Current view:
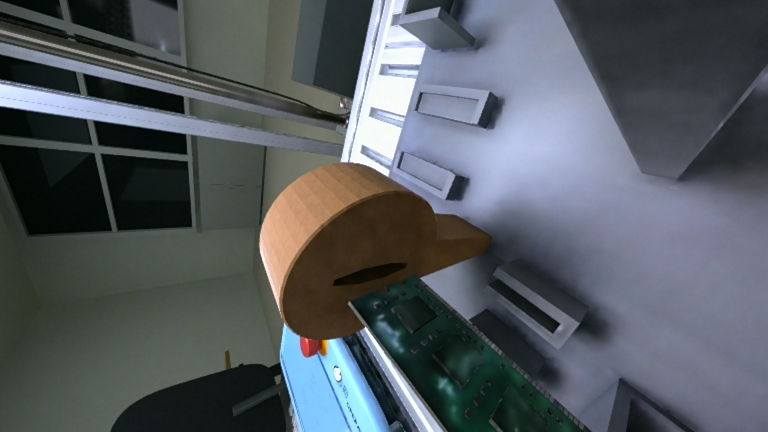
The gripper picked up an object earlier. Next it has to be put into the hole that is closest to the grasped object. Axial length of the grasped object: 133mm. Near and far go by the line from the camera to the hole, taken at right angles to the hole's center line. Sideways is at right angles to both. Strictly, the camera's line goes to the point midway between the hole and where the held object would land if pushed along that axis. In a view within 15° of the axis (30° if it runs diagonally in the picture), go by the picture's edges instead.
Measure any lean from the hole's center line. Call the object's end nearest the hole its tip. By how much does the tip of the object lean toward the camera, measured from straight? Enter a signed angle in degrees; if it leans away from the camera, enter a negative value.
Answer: 4°
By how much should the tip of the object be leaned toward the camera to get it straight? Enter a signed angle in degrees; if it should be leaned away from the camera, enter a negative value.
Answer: -4°
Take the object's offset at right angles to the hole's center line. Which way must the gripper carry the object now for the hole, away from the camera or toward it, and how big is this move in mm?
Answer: Away from the camera, 3.3 mm.
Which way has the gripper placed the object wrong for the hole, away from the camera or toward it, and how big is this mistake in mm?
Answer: Toward the camera, 3.3 mm.
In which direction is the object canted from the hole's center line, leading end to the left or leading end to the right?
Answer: Left
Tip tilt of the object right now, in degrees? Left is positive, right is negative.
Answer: +3°
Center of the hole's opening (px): [374, 273]
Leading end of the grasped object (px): [386, 286]
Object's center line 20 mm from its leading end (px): [434, 337]
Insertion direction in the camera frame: [-0.57, -0.47, 0.68]
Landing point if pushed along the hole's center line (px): [371, 269]
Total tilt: 5 degrees
